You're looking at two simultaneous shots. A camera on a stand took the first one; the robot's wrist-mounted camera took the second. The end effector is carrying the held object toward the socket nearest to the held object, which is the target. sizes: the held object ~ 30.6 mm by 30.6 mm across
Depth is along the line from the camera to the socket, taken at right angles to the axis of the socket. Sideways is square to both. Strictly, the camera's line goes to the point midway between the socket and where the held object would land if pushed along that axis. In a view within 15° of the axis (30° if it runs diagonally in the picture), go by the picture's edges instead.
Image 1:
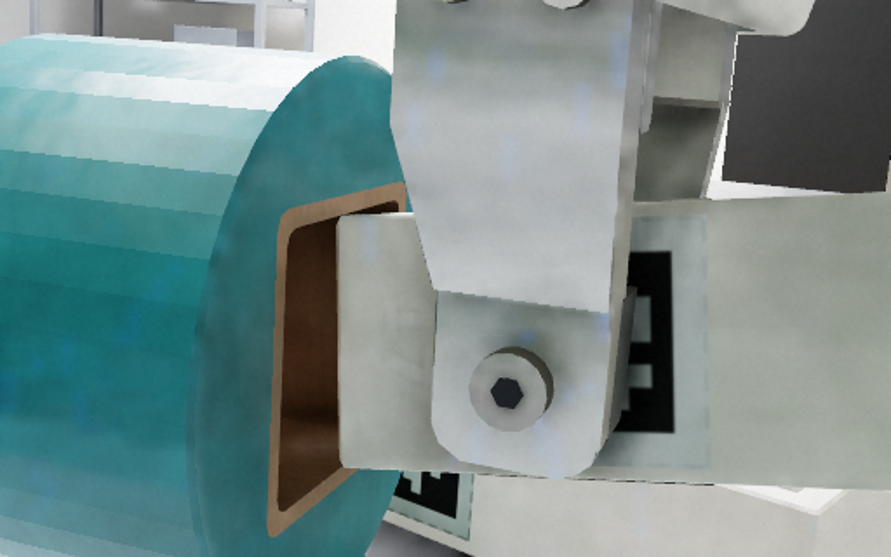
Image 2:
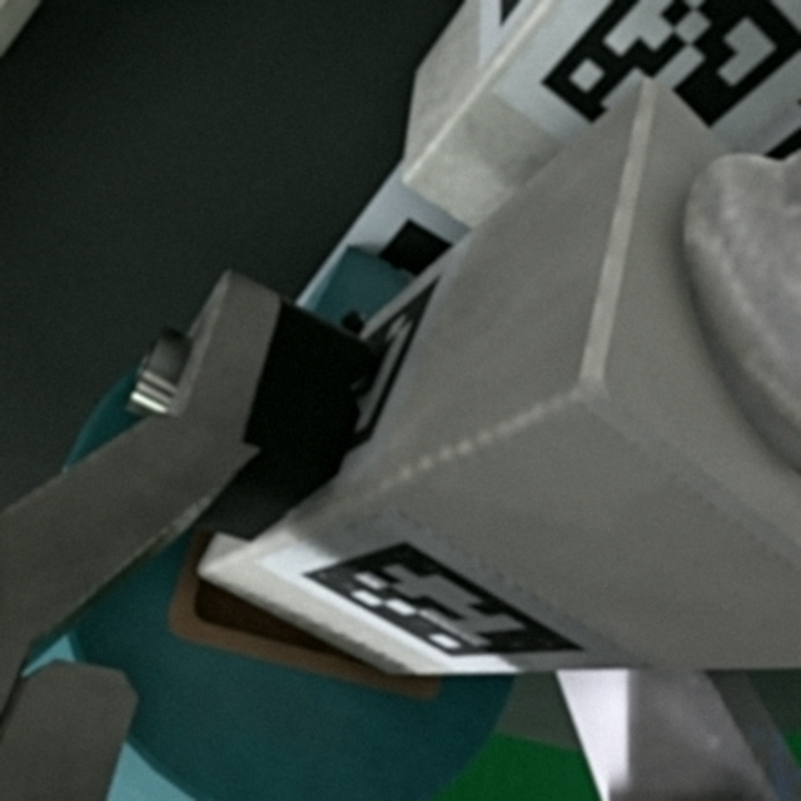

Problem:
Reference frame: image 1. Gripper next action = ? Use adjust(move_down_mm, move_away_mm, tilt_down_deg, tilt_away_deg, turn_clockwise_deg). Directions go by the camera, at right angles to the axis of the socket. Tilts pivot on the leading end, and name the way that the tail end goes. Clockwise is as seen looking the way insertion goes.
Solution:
adjust(1.8, -1.2, 8, 3, -10)
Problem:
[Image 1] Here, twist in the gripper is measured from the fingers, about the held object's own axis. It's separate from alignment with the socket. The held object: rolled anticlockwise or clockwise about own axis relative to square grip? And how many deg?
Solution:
clockwise, 10.7°
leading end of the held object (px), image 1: [386, 336]
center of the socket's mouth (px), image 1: [343, 344]
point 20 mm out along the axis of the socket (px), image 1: [489, 367]
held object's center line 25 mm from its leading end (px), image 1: [572, 336]
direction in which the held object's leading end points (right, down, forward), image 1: [-0.93, 0.02, 0.35]
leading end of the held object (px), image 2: [341, 524]
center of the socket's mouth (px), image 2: [336, 530]
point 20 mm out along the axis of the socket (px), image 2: [409, 478]
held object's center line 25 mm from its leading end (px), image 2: [445, 481]
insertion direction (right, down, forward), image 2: [-0.53, 0.47, 0.70]
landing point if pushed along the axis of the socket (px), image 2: [324, 536]
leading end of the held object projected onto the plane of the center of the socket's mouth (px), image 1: [349, 331]
